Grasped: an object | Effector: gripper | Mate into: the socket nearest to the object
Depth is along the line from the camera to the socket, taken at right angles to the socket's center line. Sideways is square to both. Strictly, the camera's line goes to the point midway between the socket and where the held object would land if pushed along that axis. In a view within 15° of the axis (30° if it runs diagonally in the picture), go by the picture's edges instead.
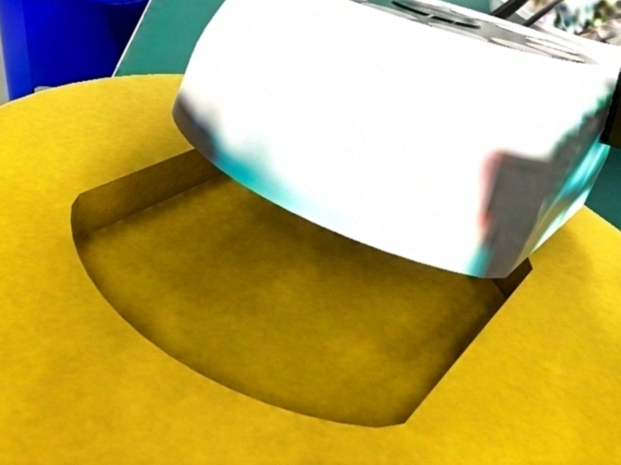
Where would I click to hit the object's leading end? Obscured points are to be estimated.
[379, 161]

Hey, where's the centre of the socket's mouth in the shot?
[306, 231]

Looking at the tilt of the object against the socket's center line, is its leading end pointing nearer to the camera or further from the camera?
Nearer

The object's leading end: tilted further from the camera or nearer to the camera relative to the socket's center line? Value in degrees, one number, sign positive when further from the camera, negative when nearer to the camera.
-8

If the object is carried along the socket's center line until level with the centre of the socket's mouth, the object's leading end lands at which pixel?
[366, 202]

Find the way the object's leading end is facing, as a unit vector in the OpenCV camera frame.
[-0.24, 0.91, 0.33]

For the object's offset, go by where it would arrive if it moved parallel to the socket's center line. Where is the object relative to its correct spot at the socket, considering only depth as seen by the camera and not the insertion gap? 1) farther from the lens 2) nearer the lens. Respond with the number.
1

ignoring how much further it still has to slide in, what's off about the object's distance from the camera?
it's too far

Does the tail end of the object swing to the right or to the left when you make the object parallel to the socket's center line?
Left

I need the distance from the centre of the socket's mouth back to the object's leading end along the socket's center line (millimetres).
9.2 mm

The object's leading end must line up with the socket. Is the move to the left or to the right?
Left
